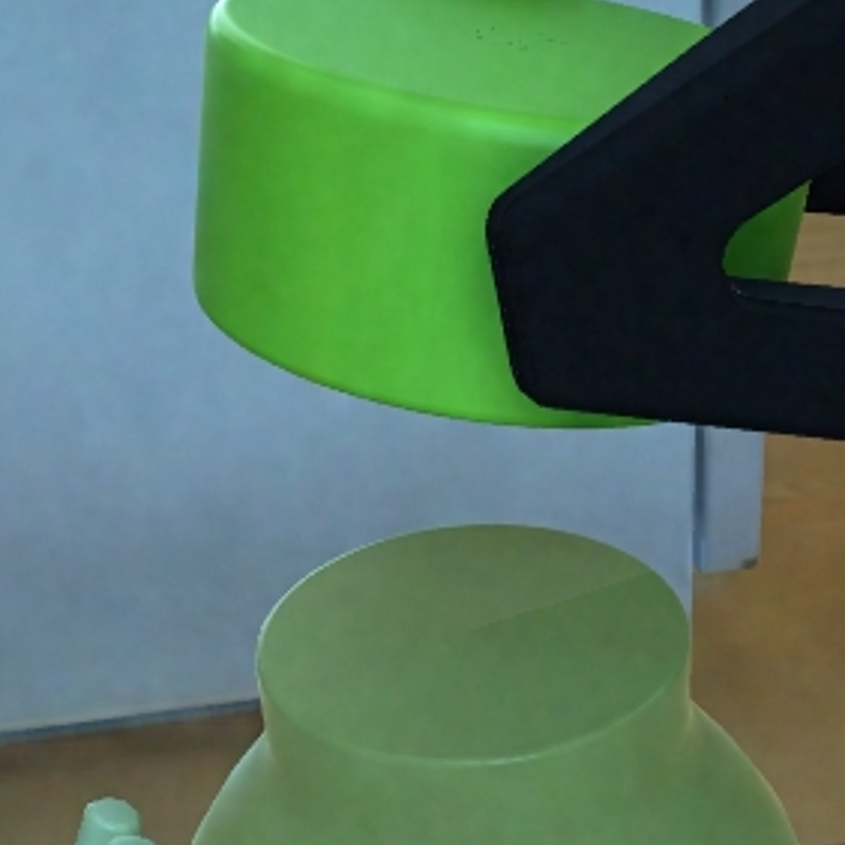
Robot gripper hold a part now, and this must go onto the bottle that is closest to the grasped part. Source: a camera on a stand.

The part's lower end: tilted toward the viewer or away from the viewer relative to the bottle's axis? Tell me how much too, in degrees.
5° toward

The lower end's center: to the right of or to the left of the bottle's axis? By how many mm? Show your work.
Lower end at (482, 316), bottle at (471, 629)
Gap along the axis ≈ 31.9 mm
Pushed straight on, it lands at (500, 637)
Its miss has a component of 28.6 px to the right
Scale that way ≈ 10.6 px/mm
Offset = 28.6 / 10.6 = 2.7 mm
Answer: 2.7 mm right

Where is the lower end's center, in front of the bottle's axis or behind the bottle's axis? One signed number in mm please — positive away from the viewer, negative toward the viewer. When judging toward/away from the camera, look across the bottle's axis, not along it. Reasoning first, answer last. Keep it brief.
Lower end at (482, 316), bottle at (471, 629)
Gap along the axis ≈ 31.9 mm
Pushed straight on, it lands at (500, 637)
Its miss has a component of 9.5 px toward the viewer
Scale that way ≈ 5.8 px/mm
Offset = 9.5 / 5.8 = 1.6 mm
Answer: -1.6

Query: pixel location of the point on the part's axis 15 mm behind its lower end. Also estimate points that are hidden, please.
(508, 132)

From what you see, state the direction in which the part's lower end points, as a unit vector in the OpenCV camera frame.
[-0.13, 0.82, 0.56]

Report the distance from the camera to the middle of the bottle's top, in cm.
18.2 cm
